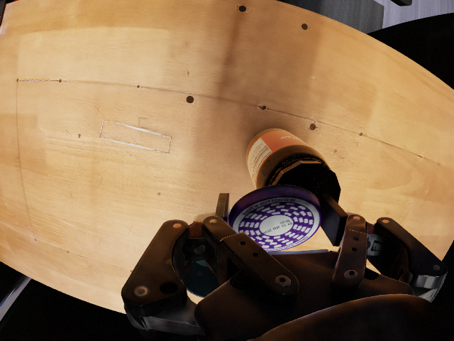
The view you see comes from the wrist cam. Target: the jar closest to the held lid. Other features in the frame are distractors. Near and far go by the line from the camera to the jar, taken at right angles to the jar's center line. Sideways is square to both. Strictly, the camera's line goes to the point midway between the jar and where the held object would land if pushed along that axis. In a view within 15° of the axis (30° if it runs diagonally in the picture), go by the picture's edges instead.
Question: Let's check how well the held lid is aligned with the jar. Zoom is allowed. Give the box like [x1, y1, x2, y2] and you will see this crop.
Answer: [90, 101, 330, 341]
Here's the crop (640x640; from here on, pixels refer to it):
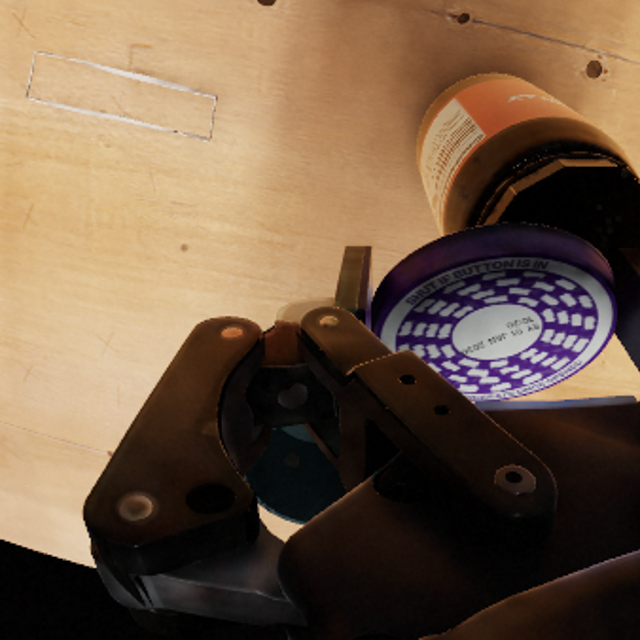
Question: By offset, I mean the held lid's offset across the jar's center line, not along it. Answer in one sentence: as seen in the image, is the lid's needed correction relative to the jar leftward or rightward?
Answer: Its needed correction is rightward.
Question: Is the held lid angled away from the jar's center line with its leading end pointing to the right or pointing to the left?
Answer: right
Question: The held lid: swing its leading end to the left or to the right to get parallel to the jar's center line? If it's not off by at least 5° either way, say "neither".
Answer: left
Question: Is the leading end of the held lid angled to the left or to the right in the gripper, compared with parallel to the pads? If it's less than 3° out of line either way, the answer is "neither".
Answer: neither
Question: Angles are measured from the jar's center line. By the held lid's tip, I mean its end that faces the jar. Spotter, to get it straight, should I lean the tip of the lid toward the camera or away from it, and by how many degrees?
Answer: Away from the camera, 16°
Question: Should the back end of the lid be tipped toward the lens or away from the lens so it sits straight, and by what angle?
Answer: Toward the lens, 16°
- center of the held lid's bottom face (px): (494, 312)
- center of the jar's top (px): (578, 262)
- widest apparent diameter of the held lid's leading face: 247 px
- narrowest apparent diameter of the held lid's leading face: 154 px
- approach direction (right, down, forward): [-0.02, -0.32, 0.95]
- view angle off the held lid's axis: 52°
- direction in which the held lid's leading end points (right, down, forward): [0.02, -0.63, 0.78]
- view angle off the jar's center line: 33°
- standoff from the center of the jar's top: 12.6 mm
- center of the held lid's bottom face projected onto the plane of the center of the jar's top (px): (485, 290)
